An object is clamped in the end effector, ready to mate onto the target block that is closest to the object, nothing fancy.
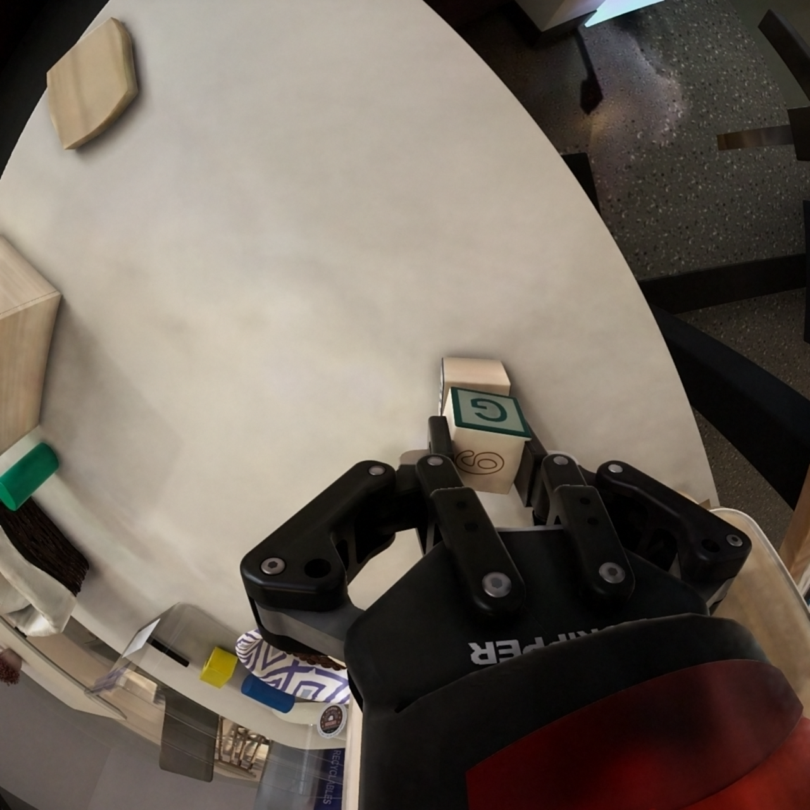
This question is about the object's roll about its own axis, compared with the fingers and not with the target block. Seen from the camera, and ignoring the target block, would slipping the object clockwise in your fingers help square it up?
No

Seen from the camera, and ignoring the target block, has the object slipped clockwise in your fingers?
Yes

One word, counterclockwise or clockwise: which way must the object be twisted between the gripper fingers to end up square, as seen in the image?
counterclockwise

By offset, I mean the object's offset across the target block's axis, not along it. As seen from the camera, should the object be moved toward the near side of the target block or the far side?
near

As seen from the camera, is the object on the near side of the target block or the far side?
far

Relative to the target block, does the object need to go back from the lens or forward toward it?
Forward toward the lens, 2.0 mm.

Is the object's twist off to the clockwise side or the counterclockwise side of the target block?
clockwise

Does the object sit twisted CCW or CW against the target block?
It sits twisted 8° CW.

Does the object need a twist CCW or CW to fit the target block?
It needs an 8° twist CCW.

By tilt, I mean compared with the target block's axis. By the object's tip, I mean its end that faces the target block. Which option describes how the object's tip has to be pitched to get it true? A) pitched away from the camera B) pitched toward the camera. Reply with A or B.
A

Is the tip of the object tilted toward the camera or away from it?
toward

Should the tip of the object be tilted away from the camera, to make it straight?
Yes
